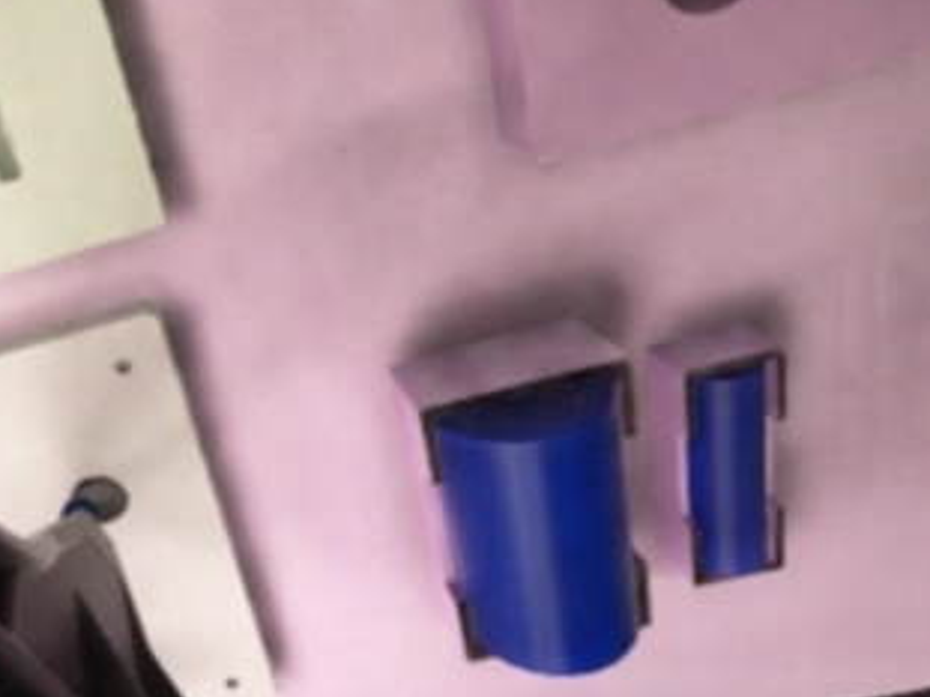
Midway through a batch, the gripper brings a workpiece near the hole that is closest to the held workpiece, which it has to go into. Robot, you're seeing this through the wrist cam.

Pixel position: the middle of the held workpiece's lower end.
x=80, y=513

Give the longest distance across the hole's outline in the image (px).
41

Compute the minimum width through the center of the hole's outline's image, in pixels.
34

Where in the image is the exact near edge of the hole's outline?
x=101, y=482

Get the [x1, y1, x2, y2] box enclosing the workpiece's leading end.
[61, 496, 98, 530]

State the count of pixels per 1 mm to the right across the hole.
4.5

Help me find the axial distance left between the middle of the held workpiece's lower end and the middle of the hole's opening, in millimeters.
1.8

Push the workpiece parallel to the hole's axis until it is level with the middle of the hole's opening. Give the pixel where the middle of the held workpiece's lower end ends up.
x=80, y=508

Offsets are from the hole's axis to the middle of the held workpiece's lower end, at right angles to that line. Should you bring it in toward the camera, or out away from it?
In toward the camera

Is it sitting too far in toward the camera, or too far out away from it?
Too far out away from it

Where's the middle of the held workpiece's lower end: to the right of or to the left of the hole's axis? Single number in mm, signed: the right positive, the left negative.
-4.0

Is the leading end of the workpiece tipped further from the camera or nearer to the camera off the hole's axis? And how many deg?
Can't tell exactly from this view: probably between 7 deg nearer and 27 deg further. A closer look or another angle would help.
